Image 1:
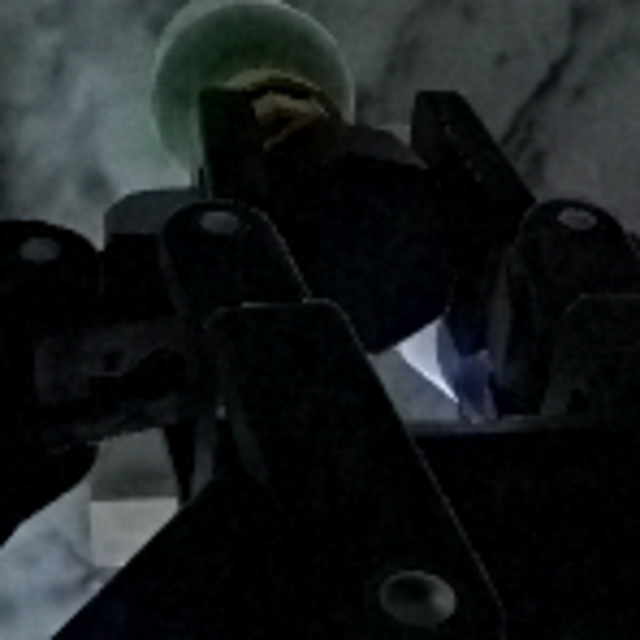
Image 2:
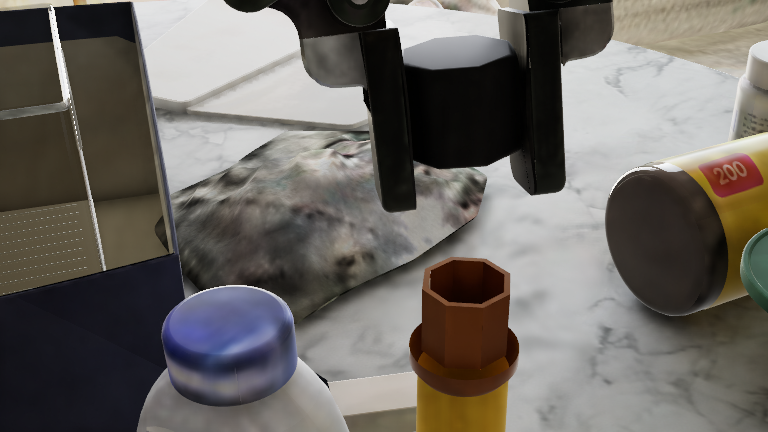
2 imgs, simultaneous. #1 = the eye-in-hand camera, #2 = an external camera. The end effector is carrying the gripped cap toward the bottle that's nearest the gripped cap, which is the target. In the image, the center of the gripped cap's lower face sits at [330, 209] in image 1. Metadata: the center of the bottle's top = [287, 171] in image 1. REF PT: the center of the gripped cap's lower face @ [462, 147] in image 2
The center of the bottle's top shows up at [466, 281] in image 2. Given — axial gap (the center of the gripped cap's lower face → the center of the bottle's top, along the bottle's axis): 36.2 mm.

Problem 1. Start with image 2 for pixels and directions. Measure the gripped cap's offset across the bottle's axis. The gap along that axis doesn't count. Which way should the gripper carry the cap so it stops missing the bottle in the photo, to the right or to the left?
It should carry it to the right.
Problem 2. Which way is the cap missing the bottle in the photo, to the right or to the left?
It's missing it to the left.
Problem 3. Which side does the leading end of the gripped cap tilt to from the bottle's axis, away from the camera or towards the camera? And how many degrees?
towards, 4°
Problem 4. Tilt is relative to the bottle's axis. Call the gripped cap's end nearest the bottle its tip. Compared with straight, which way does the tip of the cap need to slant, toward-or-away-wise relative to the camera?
Away from the camera
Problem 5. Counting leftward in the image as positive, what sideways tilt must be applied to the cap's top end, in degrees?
-5°
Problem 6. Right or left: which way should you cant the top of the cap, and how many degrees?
Right, 5 degrees
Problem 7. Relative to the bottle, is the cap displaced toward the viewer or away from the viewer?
Toward the viewer
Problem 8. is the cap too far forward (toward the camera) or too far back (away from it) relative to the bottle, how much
too far forward, 2.0 mm
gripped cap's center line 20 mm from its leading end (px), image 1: [362, 259]
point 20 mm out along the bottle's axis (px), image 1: [299, 195]
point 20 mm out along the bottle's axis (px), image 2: [469, 208]
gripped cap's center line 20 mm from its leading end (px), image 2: [456, 58]
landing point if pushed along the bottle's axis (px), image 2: [457, 285]
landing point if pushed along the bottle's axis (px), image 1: [302, 162]
